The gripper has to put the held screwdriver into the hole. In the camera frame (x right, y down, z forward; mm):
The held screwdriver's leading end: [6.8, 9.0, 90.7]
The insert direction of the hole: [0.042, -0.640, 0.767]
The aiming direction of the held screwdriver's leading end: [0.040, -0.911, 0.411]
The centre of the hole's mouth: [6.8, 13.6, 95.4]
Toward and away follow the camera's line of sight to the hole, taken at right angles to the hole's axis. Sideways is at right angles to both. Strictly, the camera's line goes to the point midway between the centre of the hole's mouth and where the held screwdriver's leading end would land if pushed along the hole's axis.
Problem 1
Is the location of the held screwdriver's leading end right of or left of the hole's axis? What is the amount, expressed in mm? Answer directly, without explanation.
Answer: 0.4 mm right

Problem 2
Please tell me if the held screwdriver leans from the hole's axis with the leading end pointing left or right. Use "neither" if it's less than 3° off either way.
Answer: neither

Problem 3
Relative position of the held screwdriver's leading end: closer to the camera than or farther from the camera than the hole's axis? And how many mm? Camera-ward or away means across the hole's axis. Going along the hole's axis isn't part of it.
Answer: 6.6 mm closer

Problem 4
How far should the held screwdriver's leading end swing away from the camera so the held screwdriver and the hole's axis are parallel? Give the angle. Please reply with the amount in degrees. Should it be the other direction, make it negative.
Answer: 26
